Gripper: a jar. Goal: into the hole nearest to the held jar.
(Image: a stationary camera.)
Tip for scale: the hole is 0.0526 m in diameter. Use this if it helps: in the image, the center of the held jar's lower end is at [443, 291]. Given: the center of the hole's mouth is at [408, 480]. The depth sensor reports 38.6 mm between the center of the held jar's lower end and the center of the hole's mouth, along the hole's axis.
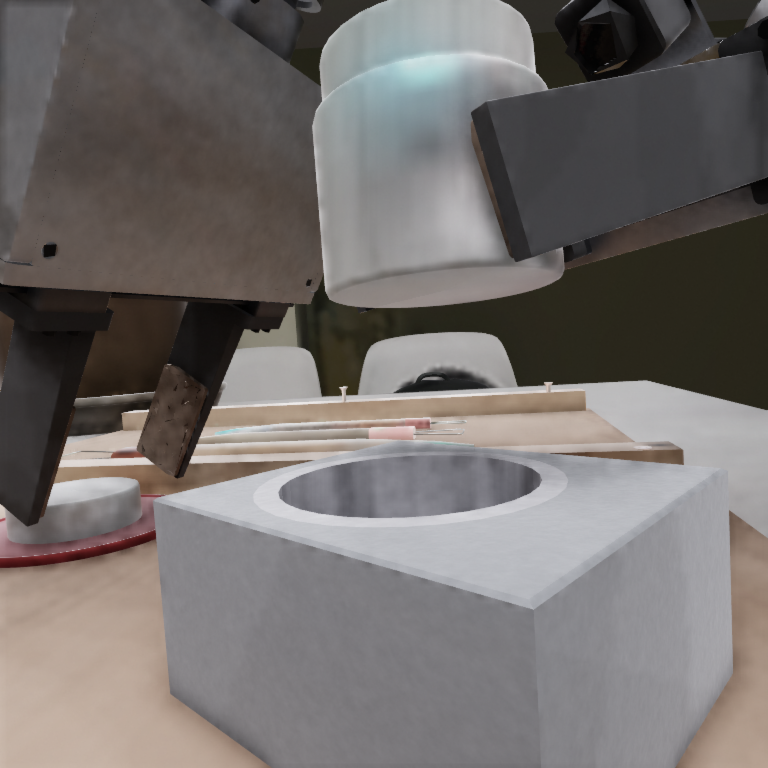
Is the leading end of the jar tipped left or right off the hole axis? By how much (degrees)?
1 deg right
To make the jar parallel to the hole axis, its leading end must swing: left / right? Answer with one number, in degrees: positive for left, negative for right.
1
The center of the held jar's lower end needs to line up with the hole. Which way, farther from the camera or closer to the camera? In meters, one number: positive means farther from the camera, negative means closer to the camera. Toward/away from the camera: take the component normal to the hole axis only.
-0.0098
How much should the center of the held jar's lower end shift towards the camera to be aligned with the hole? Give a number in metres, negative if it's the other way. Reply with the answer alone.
0.0098
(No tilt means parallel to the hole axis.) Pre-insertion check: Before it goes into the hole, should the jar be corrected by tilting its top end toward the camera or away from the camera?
Its top end should be tilted 4° toward the camera.
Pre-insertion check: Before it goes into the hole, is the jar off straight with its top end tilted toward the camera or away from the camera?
Its top end is tilted 4° away from the camera.
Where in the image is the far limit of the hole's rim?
[411, 455]
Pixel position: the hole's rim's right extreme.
[539, 474]
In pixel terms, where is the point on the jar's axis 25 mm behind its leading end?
[433, 175]
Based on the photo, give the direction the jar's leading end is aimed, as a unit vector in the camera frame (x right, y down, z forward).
[0.08, 1.00, -0.01]
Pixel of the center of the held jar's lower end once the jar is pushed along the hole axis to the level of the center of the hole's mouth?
[453, 468]
